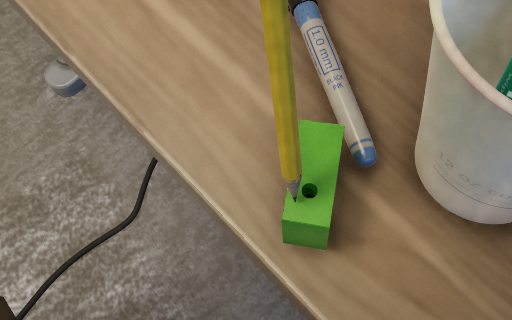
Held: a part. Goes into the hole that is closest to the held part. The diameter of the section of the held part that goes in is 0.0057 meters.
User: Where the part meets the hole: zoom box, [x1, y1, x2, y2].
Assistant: [220, 140, 320, 240]
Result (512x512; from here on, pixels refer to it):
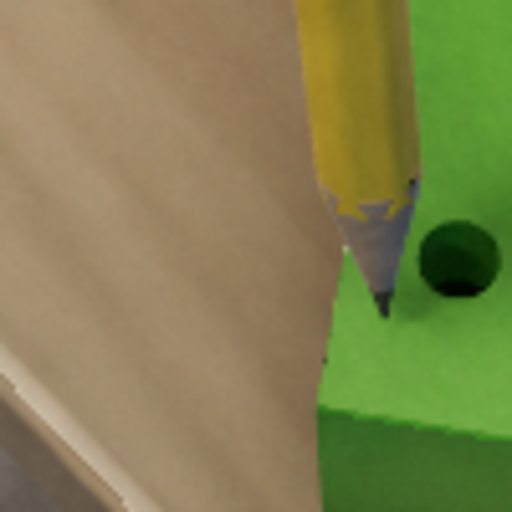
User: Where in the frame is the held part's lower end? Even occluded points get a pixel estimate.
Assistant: (384, 316)
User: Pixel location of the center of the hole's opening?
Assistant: (459, 259)
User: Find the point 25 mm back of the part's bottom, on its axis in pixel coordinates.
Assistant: (361, 93)
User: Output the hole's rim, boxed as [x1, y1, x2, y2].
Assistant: [417, 221, 500, 298]
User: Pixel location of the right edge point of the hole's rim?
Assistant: (501, 261)
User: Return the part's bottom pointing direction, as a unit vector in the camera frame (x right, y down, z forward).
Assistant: [0.11, 0.66, 0.74]
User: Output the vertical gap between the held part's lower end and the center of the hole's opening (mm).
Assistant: 1 mm
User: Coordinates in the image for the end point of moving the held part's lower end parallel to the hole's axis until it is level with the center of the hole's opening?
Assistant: (384, 320)
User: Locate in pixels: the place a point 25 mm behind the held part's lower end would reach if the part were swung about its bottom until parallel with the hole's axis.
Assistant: (385, 185)
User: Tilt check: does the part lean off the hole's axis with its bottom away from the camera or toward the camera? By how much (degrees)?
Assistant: toward, 17 degrees
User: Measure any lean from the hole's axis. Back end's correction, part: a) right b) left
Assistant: a
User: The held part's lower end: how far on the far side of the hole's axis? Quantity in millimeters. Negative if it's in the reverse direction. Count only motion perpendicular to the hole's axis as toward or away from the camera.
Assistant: -5
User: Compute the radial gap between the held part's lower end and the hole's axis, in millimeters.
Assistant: 7 mm
